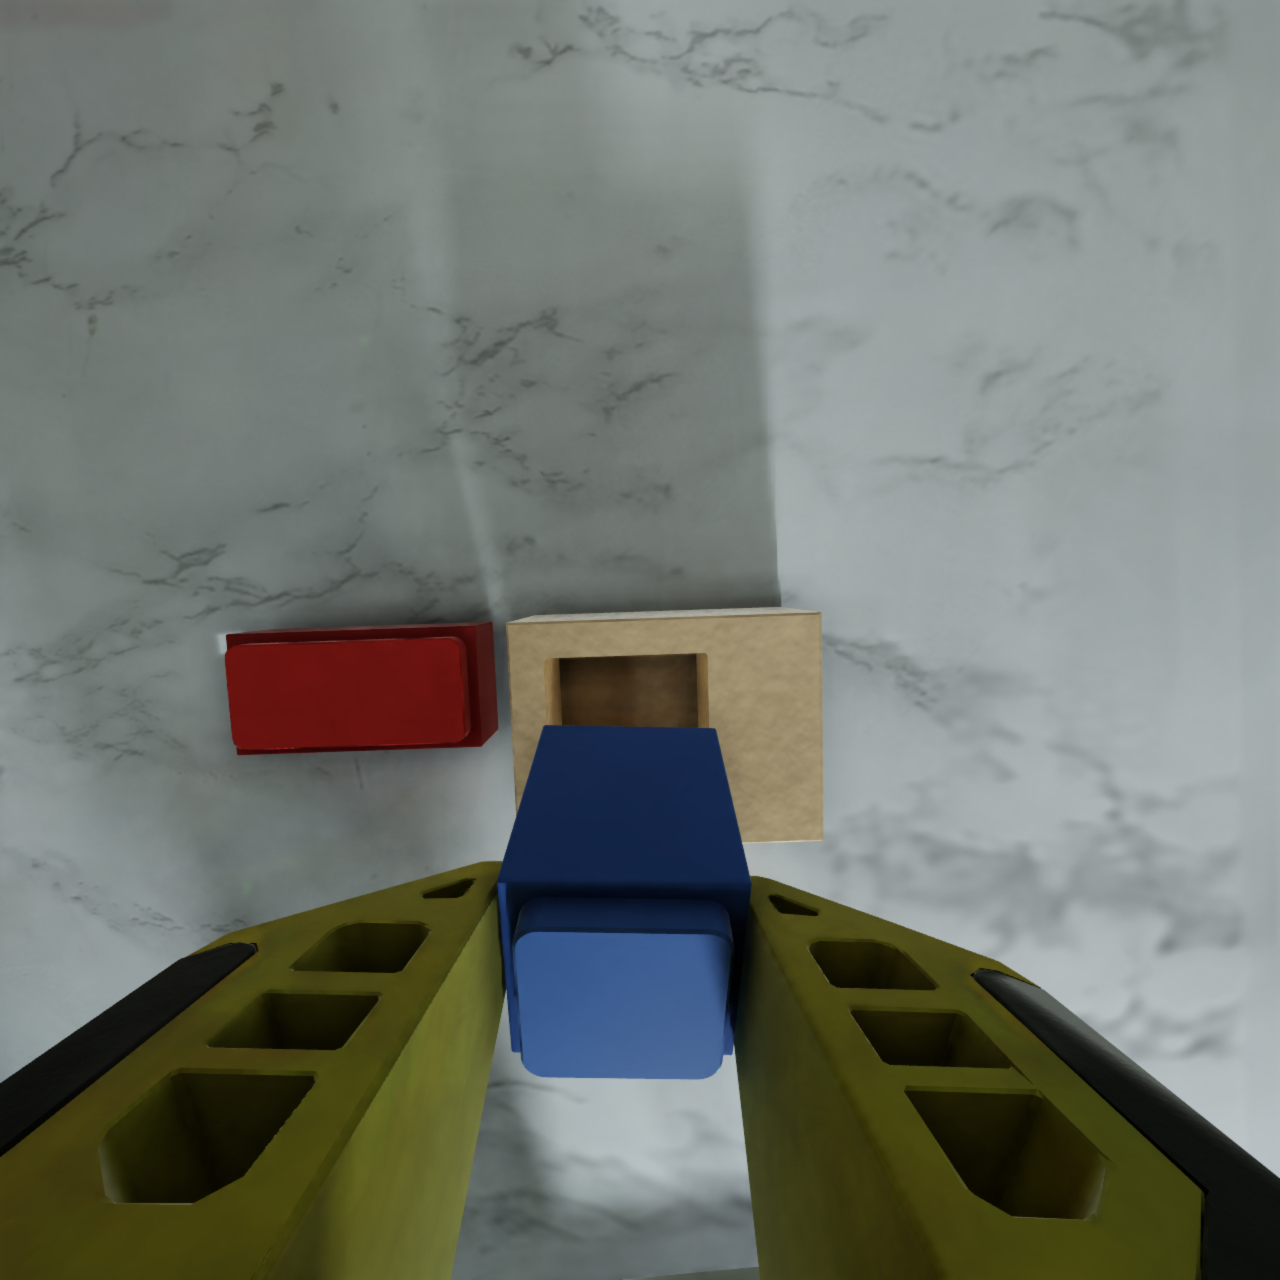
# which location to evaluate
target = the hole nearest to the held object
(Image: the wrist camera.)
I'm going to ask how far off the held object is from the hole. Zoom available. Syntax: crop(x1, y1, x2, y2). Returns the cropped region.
crop(420, 590, 930, 1100)
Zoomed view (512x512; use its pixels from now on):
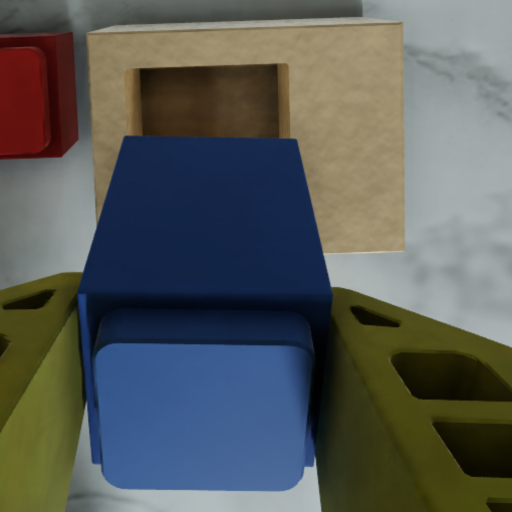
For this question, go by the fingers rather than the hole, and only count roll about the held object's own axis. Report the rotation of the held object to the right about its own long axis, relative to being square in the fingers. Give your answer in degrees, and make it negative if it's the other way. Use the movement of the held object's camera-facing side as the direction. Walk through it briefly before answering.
Across its leading end, its midline runs from (126, 207) to (291, 210)
Square in the fingers, that would run from (126, 206) to (291, 211)
So it's rolled about 1° to the left
Answer: -1
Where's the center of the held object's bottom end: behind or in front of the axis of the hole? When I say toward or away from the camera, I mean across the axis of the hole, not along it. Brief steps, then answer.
Leading end at (209, 209), hole at (209, 146)
Gap along the axis ≈ 20.9 mm
Pushed straight in, it lands at (210, 176)
Its miss has a component of 29.7 px away from the viewer
Scale that way ≈ 4.36 px/mm
Offset = 29.7 / 4.36 = 6.8 mm
Answer: Behind
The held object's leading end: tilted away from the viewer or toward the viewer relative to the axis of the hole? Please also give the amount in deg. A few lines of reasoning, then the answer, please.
Leading end at (209, 209)
30 mm back along its center line: (205, 336)
If it were straight, that would be at (206, 282)
The difference has a component of 57.8 px away from the viewer
At about 6.72 px/mm, that's 57.8 / 6.72 = 8.6 mm
Its back end leans asin(8.6 / 30) = 17° that way, so its leading end points toward the viewer
Answer: Toward, 17°
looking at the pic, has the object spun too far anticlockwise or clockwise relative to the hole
clockwise
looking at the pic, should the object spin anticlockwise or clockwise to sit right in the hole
anticlockwise
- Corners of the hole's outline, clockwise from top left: (123, 68), (288, 63), (292, 223), (131, 228)
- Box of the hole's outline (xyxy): [123, 63, 292, 228]
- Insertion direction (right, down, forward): [0.00, -0.09, 1.00]
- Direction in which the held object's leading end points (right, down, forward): [0.00, -0.37, 0.93]
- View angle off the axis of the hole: 14°
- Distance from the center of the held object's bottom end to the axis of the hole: 6.8 mm
